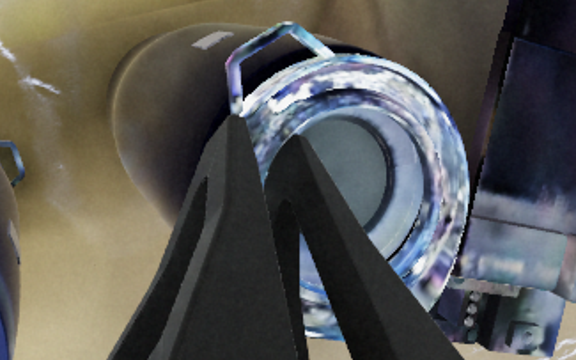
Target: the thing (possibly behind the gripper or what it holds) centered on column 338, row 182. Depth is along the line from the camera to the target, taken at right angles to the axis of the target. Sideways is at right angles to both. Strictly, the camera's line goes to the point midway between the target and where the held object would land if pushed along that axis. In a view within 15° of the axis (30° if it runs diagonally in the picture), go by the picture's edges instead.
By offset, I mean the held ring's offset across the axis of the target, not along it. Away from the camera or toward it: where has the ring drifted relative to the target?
Toward it
